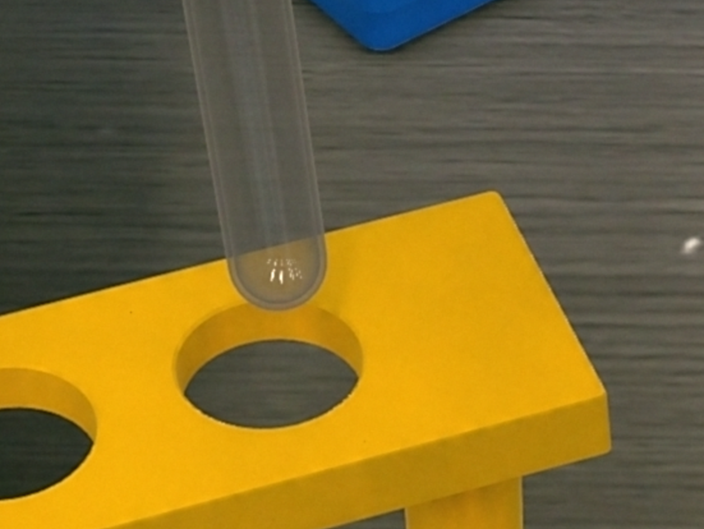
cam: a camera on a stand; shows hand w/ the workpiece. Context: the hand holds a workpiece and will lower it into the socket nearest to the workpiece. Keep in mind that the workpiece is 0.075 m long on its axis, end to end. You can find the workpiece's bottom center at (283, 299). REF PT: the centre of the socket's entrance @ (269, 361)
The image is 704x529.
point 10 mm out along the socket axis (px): (263, 297)
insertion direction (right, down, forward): [0.03, 0.75, 0.66]
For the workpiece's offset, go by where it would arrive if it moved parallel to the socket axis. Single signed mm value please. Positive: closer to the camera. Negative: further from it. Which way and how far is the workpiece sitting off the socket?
-5.1
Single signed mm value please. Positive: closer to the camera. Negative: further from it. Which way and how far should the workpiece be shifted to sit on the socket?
5.1
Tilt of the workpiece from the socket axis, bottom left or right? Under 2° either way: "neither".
right
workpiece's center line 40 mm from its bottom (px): (239, 19)
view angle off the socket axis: 47°
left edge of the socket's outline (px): (174, 369)
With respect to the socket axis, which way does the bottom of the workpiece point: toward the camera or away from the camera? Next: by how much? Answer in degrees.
toward, 3°
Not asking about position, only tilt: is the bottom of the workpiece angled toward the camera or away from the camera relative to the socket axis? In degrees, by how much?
toward, 3°
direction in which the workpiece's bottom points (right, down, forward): [0.09, 0.78, 0.62]
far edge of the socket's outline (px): (263, 297)
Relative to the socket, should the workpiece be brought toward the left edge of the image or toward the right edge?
It should be brought toward the left edge.
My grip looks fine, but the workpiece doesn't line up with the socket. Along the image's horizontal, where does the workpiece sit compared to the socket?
To the right of it.
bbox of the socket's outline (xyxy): [175, 297, 363, 427]
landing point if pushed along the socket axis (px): (286, 329)
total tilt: 5°
